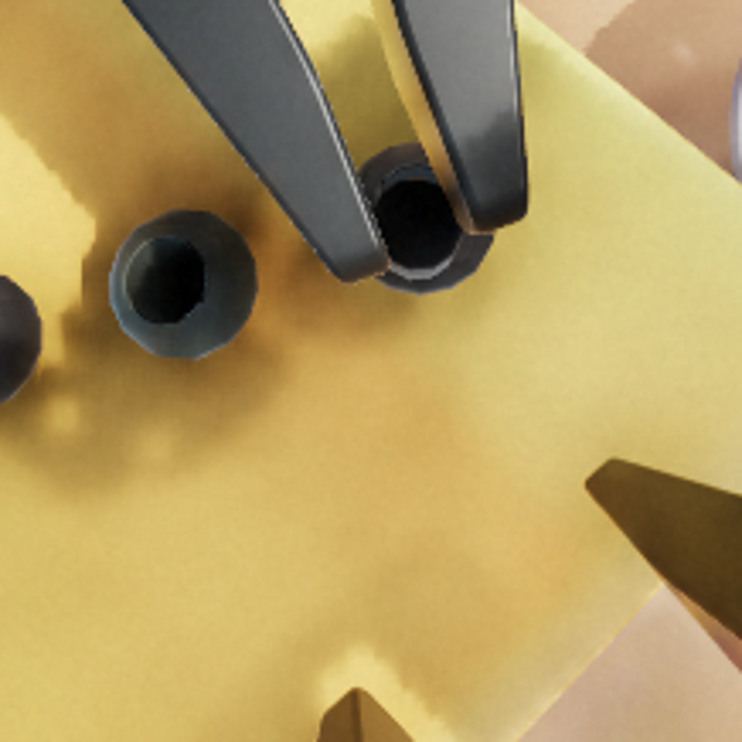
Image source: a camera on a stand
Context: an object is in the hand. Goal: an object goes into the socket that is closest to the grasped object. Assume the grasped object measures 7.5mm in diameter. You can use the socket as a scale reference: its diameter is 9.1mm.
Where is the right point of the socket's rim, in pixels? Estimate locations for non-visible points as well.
(460, 207)

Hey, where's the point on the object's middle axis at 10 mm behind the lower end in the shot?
(416, 227)

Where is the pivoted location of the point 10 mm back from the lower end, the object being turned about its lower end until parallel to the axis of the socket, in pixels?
(415, 228)

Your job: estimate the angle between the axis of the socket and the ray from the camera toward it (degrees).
8

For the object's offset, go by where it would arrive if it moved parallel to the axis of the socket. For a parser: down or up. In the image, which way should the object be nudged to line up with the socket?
up

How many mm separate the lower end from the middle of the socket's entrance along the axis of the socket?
Can't tell exactly from nearly end-on: probably 1 to 12 mm. A look from the side would settle it.

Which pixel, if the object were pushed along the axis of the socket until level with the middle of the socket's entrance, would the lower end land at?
(415, 246)

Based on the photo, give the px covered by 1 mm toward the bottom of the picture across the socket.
9.1

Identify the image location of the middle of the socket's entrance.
(417, 208)

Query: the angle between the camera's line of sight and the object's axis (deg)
6
